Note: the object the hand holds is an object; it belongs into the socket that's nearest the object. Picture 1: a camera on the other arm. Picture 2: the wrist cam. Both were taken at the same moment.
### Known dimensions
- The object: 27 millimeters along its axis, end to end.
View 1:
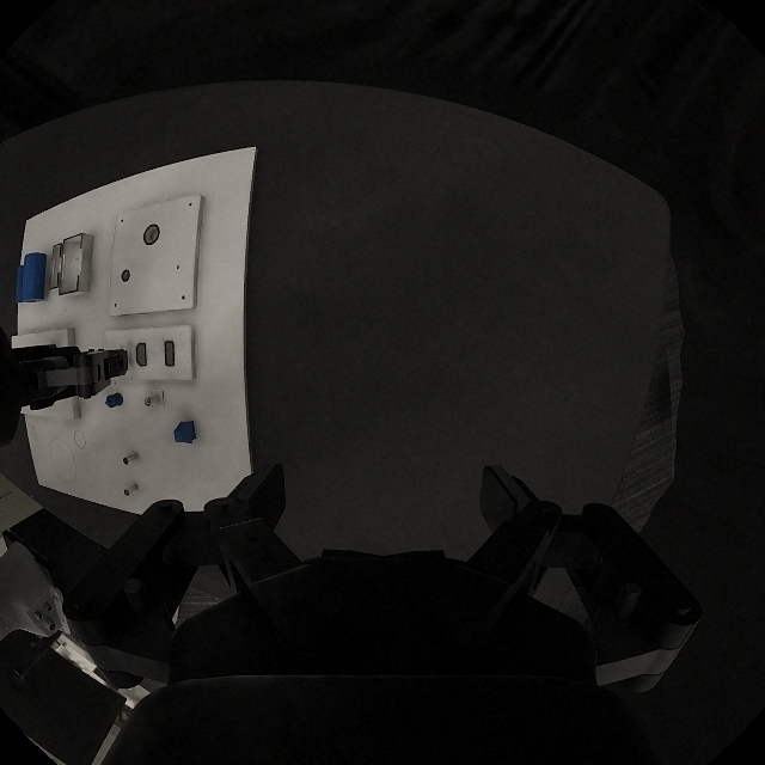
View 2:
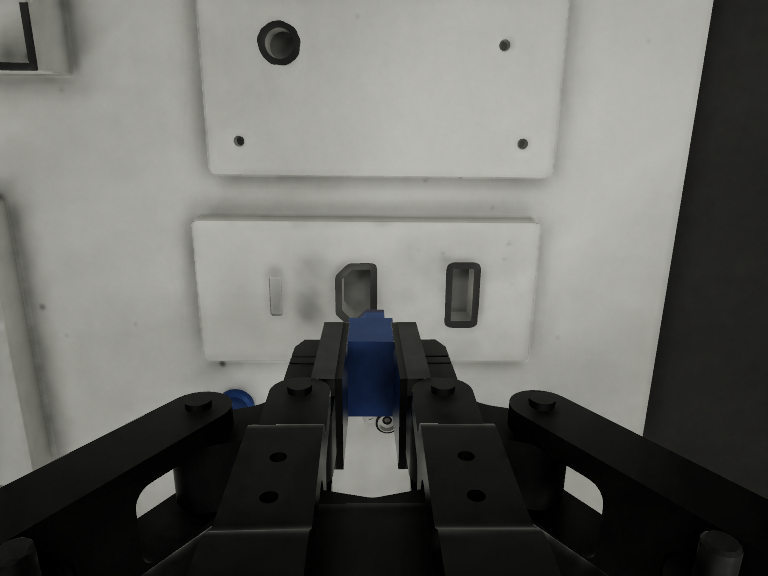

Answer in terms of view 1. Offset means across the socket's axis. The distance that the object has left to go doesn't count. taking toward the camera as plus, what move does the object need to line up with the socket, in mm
-4.8 mm
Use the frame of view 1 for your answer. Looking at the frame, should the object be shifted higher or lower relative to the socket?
Higher
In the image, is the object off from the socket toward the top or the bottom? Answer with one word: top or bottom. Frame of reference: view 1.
bottom
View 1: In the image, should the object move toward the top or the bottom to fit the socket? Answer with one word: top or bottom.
top
